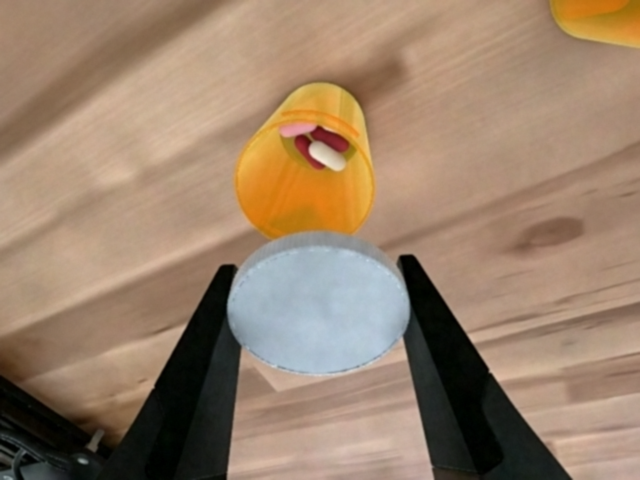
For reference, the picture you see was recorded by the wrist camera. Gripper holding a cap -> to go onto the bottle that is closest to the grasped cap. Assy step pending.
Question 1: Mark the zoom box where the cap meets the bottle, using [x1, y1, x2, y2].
[180, 50, 540, 410]
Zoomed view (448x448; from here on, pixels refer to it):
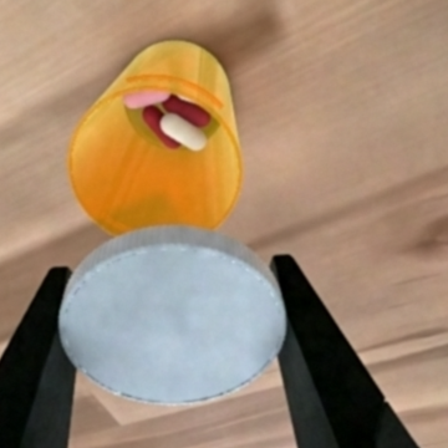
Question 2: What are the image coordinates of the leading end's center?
(172, 314)
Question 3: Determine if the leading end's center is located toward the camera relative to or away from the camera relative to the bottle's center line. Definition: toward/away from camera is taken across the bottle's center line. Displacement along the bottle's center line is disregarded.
Away
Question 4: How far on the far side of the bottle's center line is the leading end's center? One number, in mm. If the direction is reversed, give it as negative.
19.3
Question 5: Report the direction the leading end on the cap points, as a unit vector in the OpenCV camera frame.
[-0.01, -0.56, 0.83]
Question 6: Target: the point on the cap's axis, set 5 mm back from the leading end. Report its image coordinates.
(172, 331)
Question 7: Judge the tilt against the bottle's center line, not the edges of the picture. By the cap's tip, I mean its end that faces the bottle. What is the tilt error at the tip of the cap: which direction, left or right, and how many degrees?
Left, 5°
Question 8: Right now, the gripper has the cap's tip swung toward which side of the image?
Left
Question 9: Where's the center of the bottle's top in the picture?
(154, 176)
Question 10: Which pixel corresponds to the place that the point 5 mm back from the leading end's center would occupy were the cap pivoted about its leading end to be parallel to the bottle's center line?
(170, 331)
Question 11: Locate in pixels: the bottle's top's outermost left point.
(66, 160)
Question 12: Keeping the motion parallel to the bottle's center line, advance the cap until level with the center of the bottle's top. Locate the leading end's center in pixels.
(180, 249)
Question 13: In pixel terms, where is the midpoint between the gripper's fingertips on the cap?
(171, 270)
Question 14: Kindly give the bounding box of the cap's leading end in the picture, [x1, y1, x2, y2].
[63, 224, 281, 383]
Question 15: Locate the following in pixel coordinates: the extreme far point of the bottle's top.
(143, 247)
